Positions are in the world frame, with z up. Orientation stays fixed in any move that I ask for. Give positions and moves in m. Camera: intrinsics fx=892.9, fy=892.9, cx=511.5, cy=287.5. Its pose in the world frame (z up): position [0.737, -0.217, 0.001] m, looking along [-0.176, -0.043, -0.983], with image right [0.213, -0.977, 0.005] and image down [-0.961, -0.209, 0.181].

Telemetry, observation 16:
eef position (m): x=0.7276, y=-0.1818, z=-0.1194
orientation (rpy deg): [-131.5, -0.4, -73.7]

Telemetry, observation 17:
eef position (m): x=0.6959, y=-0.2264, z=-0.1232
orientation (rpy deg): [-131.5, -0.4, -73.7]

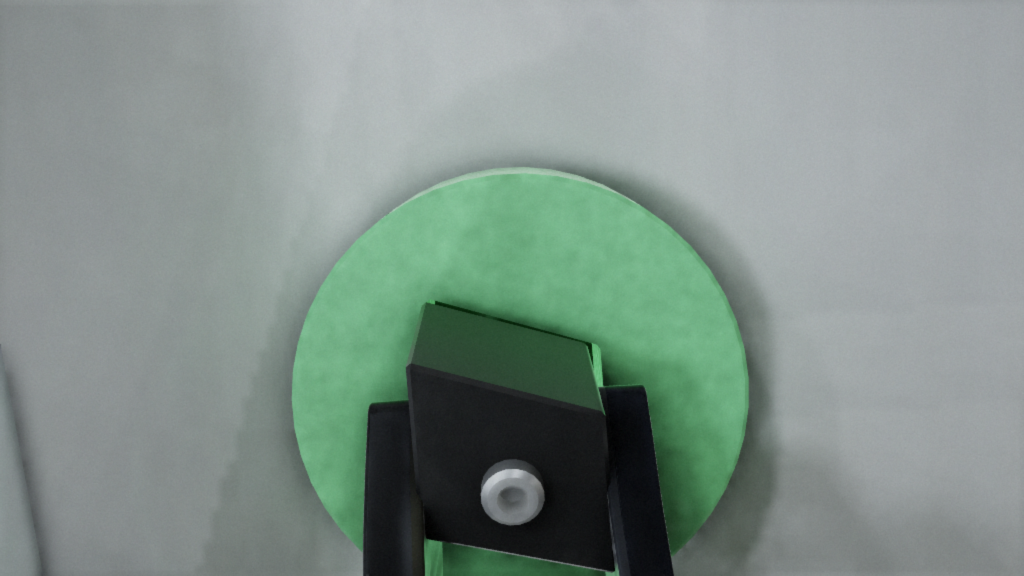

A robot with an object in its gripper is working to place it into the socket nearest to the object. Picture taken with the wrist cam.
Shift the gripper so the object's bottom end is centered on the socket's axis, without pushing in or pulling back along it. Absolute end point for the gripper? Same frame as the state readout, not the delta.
x=0.6937, y=-0.2281, z=-0.1232
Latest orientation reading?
[-131.5, -0.4, -73.7]
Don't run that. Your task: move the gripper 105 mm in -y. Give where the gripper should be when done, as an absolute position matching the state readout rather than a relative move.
x=0.6959, y=-0.3314, z=-0.1232
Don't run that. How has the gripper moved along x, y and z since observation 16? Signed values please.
x=-0.0317, y=-0.0446, z=-0.0038
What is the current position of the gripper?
x=0.6959, y=-0.2264, z=-0.1232
